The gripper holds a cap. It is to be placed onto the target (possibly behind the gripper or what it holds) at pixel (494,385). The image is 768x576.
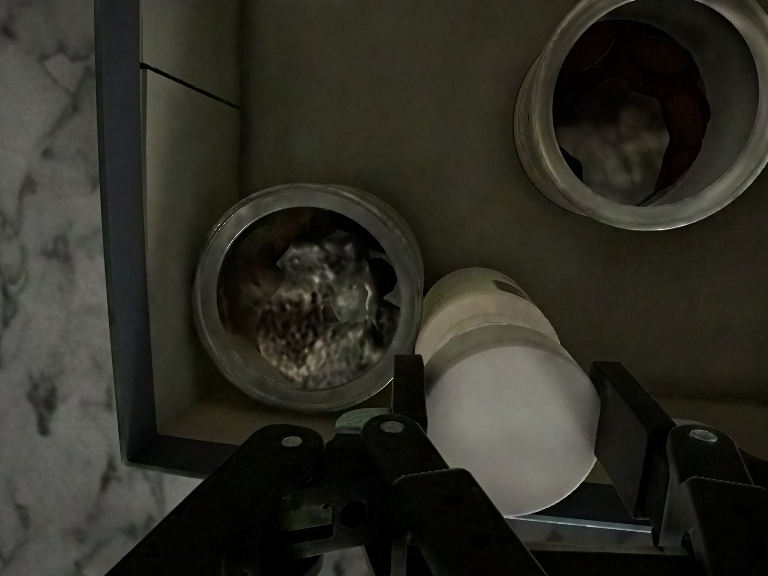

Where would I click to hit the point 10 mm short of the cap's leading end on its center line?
(505, 423)
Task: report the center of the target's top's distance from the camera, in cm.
20.6 cm
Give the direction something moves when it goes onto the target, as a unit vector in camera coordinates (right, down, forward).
[0.07, -0.16, 0.98]
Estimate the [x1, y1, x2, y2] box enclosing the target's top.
[429, 322, 560, 446]
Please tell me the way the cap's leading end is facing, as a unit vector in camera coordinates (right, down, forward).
[0.01, -0.22, 0.97]
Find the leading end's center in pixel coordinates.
(498, 407)
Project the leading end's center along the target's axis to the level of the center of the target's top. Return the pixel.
(488, 375)
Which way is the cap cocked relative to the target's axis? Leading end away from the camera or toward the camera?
Toward
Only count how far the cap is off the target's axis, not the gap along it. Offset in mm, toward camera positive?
3.6 mm
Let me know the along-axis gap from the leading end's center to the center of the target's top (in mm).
29.4
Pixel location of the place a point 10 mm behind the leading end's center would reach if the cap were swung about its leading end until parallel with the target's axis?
(502, 421)
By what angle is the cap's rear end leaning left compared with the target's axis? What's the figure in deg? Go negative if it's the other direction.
-2
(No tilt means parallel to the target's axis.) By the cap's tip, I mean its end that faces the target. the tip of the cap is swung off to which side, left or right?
left
